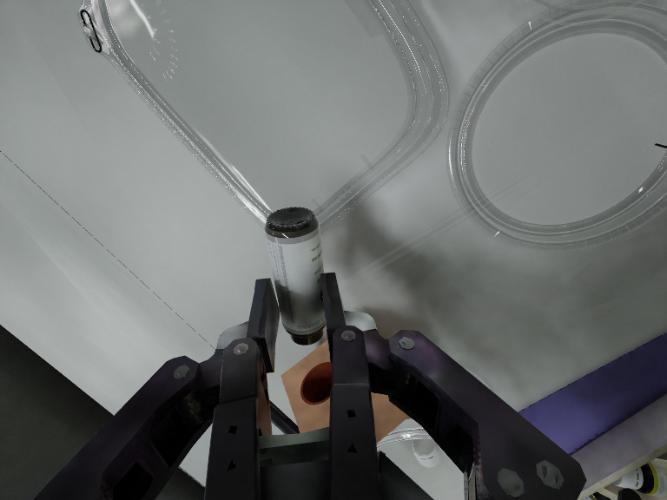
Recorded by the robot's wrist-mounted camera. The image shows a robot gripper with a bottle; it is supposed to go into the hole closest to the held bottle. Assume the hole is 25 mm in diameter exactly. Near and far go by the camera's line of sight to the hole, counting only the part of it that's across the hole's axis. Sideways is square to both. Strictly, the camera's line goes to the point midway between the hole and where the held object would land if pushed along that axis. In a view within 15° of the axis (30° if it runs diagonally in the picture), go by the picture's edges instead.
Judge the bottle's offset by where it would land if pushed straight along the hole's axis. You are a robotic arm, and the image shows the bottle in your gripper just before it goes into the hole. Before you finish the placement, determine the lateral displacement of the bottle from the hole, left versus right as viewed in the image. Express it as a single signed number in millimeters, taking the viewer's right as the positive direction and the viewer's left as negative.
+12.0 mm
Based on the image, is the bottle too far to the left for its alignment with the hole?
No
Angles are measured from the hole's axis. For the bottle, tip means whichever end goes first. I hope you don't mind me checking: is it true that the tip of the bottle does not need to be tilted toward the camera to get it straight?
No
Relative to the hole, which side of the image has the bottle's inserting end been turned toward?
Left
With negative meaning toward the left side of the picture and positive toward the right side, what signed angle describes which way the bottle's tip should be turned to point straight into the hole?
+20.5°
